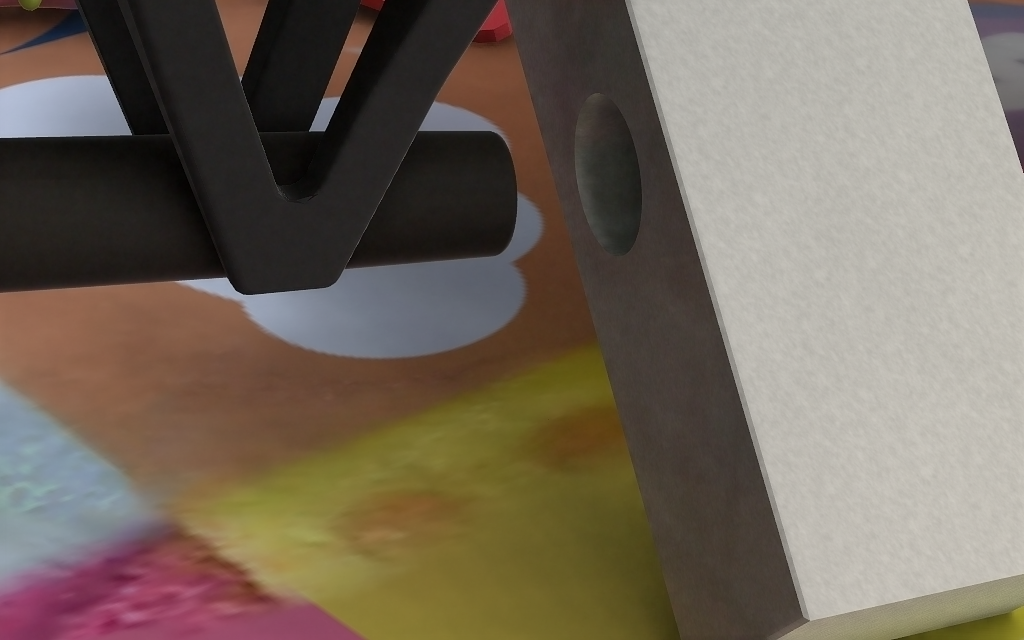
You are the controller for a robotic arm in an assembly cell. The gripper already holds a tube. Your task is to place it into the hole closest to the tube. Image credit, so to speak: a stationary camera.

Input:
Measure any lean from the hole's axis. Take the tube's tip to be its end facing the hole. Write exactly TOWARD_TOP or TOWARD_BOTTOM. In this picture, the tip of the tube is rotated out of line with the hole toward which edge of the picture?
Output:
TOWARD_BOTTOM
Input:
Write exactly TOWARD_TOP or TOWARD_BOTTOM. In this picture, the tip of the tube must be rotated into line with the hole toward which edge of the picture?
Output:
TOWARD_TOP
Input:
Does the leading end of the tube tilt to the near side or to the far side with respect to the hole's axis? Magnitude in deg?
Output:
1° to the far side
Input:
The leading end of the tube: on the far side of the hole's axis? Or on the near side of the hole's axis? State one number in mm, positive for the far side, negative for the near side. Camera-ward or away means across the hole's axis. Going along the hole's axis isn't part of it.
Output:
+0.3
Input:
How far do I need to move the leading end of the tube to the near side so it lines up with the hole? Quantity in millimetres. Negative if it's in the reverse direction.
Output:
+0.3
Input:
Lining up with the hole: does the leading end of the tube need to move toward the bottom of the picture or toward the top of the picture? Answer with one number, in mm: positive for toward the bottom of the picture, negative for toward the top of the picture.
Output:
-0.2
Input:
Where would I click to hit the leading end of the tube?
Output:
[496, 193]
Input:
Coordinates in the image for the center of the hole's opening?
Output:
[607, 175]
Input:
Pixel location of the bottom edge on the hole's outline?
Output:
[619, 256]
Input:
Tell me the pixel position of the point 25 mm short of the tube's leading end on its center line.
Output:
[329, 200]
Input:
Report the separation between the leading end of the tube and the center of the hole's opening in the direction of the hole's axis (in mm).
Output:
17.2
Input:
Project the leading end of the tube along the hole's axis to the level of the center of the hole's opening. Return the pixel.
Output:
[606, 176]
